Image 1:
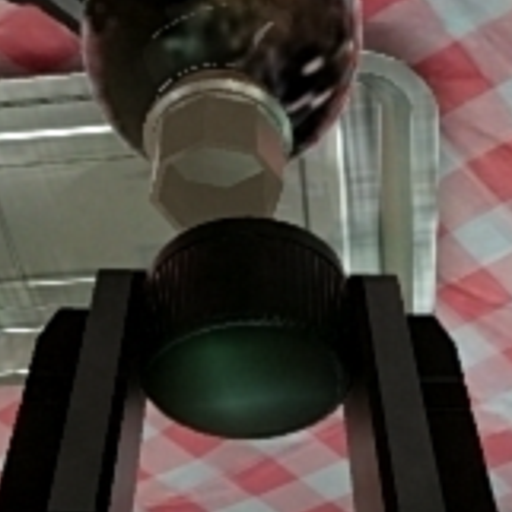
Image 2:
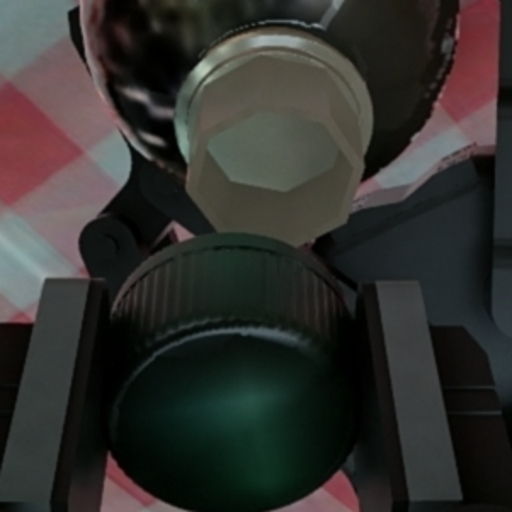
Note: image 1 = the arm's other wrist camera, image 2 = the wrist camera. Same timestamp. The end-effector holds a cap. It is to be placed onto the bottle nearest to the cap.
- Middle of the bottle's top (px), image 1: (216, 193)
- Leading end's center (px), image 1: (247, 283)
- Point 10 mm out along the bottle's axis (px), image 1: (215, 233)
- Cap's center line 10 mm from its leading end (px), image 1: (247, 339)
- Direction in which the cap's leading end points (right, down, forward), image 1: [0.01, -0.58, 0.81]
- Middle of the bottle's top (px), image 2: (274, 178)
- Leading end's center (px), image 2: (232, 334)
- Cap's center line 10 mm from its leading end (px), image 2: (231, 384)
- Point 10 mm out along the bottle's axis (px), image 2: (275, 219)
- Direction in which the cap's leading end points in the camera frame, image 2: [-0.06, -0.51, 0.86]
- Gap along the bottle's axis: 26.5 mm
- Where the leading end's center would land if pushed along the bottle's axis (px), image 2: (235, 214)
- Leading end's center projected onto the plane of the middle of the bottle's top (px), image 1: (246, 167)
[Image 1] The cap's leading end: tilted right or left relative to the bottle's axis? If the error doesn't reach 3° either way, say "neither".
neither
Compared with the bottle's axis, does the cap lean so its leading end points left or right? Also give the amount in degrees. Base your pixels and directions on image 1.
0.7° right
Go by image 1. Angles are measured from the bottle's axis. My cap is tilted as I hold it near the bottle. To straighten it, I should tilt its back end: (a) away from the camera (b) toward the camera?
b
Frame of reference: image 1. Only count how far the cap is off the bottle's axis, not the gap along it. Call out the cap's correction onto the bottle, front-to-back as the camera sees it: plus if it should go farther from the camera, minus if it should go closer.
+6.0 mm
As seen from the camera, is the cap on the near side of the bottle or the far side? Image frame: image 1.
near
